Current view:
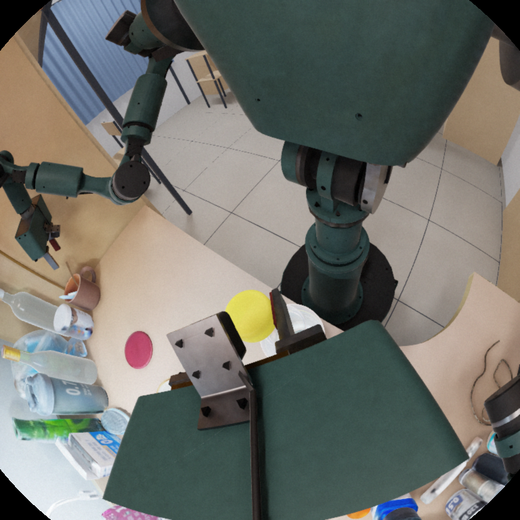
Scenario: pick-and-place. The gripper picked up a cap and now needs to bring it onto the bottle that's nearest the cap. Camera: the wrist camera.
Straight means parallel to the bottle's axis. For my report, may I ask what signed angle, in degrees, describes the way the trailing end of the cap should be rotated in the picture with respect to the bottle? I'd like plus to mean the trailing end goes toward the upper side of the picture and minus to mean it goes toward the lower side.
-6°
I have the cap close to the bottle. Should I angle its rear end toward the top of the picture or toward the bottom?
Bottom
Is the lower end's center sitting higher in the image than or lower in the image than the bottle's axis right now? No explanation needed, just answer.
higher
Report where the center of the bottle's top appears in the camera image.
x=283, y=325
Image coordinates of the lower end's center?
x=254, y=319
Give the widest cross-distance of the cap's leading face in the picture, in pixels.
49 px
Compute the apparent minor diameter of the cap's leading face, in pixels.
43 px
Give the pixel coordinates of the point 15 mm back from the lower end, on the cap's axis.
x=246, y=313
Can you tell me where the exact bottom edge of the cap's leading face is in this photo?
x=253, y=343
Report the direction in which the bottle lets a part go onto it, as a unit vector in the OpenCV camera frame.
[0.25, 0.45, 0.86]
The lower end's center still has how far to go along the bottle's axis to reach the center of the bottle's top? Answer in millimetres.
Can't tell exactly when looking along the axis: probably 7 to 27 mm. A side view would help.
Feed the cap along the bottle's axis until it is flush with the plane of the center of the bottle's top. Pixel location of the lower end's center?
x=257, y=321
